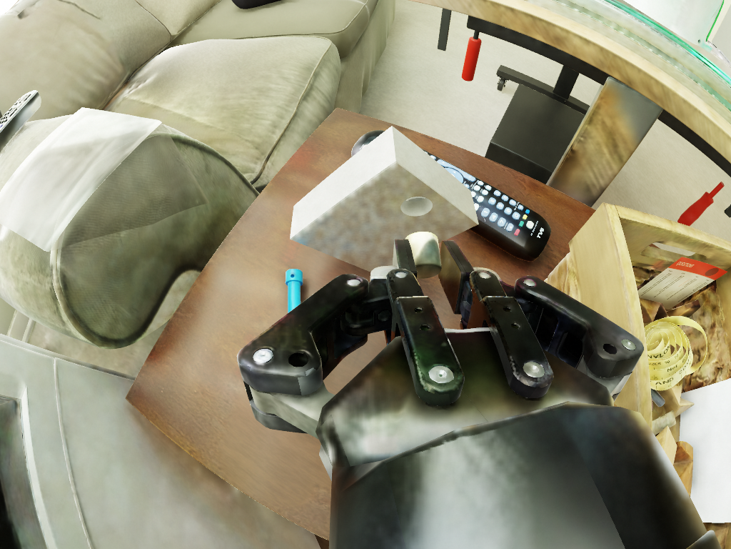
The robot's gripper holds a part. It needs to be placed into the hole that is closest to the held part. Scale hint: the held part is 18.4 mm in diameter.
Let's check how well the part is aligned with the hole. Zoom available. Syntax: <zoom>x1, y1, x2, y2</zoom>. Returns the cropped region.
<zoom>350, 160, 480, 290</zoom>
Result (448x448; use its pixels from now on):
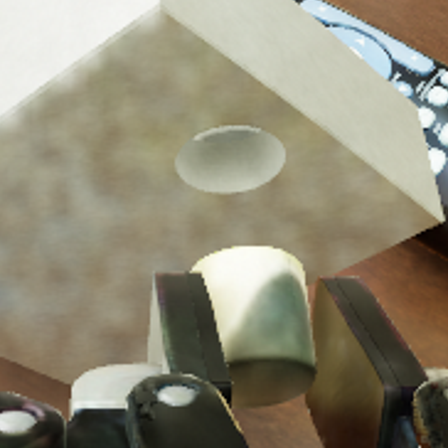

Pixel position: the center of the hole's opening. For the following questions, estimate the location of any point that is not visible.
(230, 160)

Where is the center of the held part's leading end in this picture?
(244, 273)

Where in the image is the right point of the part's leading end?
(302, 266)

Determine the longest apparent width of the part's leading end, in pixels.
117

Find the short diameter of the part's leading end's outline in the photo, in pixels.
59

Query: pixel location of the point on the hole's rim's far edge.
(234, 192)

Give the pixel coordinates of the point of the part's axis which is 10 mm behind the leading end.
(251, 329)

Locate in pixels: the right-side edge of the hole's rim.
(285, 154)

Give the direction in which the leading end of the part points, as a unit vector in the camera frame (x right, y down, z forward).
[-0.02, -0.91, 0.42]

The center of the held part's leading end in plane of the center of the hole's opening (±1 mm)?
no

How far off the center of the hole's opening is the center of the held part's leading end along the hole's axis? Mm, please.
27.3 mm

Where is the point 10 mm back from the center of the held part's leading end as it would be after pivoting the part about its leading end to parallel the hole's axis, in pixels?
(251, 328)

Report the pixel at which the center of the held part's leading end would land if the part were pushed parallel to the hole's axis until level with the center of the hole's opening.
(227, 137)

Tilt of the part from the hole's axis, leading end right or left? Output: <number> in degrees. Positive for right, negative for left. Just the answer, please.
0

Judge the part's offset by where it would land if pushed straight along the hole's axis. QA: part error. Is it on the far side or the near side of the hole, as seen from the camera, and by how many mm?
Near side, 6.7 mm

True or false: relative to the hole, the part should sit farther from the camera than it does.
True
